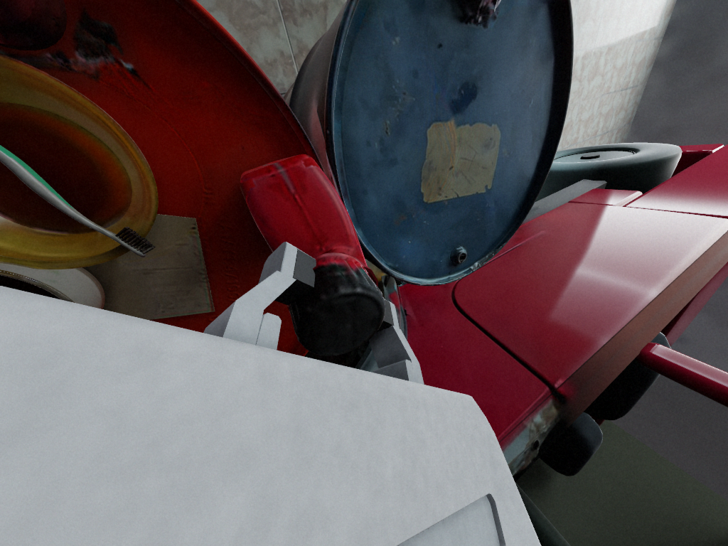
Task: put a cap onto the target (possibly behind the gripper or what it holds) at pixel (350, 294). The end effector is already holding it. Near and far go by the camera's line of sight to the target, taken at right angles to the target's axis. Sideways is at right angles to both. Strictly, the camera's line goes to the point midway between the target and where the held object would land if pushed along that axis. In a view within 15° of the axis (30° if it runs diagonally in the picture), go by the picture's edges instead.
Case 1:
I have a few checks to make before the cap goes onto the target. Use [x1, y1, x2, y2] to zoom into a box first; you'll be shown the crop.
[240, 180, 430, 370]
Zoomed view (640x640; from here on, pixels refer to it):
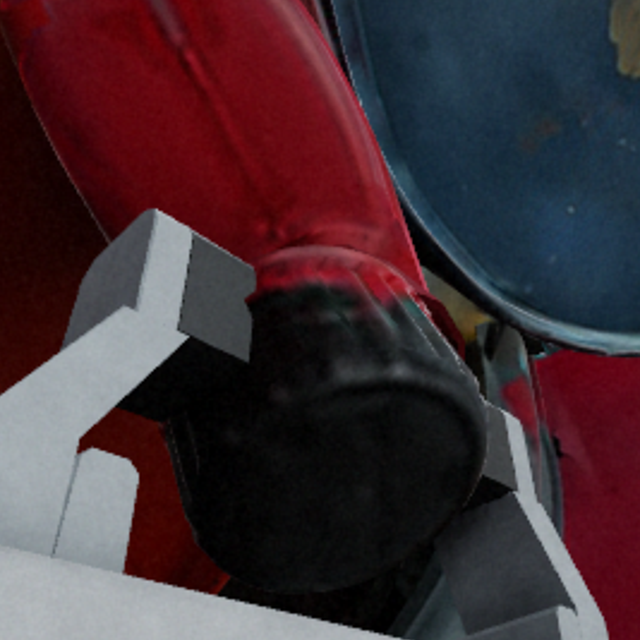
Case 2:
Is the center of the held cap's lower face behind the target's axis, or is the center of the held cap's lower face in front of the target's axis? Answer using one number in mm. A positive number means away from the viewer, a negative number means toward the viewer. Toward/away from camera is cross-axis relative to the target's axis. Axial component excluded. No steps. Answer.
-14.7
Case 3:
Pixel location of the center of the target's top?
(372, 387)
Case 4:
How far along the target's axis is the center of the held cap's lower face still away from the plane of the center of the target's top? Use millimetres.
4.6 mm
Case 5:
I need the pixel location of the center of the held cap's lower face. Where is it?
(300, 374)
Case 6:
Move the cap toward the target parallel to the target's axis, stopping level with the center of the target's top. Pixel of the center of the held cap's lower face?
(291, 362)
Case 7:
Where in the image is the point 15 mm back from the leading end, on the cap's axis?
(328, 432)
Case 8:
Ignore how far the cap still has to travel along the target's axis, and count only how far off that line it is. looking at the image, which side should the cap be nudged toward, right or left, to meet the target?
right
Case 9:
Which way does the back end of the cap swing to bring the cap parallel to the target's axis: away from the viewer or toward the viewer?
toward
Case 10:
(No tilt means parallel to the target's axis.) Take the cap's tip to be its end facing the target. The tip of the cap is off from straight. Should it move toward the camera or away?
away
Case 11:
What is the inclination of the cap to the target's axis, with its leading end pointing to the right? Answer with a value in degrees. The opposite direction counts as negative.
6
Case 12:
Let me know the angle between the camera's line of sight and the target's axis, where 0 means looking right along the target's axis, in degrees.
38
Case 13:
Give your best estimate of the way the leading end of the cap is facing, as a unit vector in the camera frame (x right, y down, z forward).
[-0.39, -0.48, 0.79]
